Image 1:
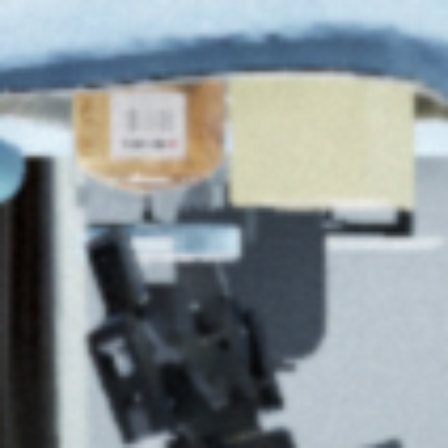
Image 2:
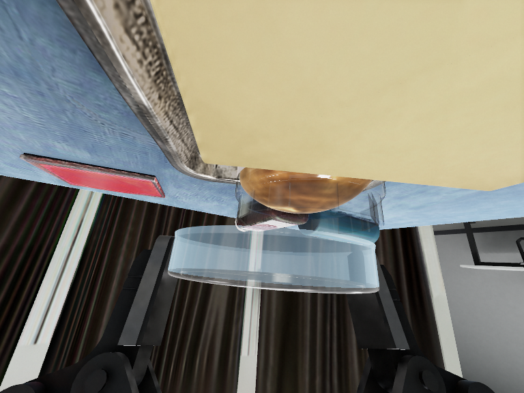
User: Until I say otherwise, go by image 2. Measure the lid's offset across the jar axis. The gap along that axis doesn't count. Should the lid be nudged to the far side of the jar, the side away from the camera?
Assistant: Yes
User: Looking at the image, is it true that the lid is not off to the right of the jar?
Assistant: Yes
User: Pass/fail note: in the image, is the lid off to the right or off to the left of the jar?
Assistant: Off to the left
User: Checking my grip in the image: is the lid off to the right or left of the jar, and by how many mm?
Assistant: Left, 16.4 mm
